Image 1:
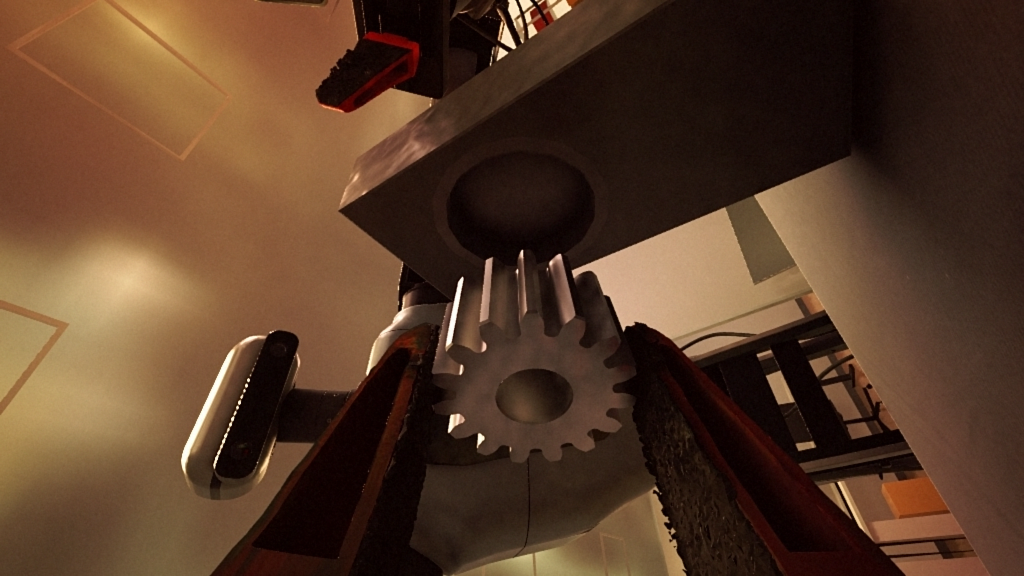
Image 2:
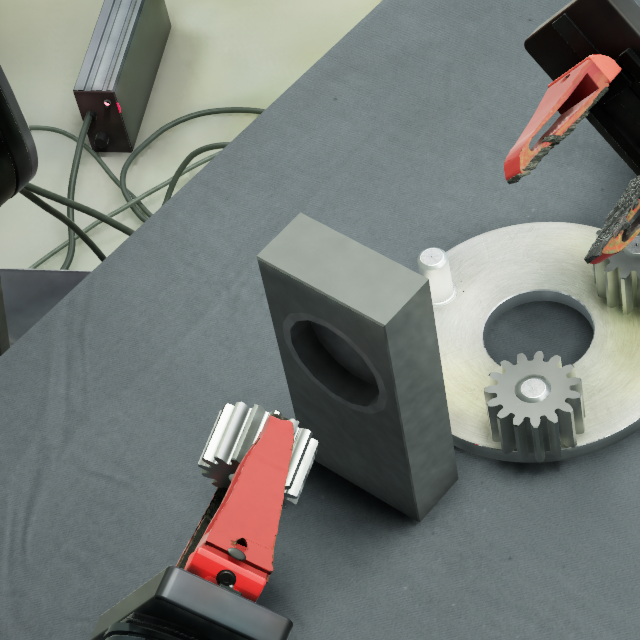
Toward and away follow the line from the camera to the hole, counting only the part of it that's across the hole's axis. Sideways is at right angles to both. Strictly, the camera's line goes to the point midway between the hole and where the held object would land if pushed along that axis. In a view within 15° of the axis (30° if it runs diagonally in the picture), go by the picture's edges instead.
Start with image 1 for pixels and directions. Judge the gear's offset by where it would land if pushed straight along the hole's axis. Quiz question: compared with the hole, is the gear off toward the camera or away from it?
Away from it

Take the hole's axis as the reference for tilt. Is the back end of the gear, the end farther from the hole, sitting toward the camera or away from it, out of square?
Toward the camera

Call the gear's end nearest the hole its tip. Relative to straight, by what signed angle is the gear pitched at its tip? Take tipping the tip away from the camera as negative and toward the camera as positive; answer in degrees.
-20°
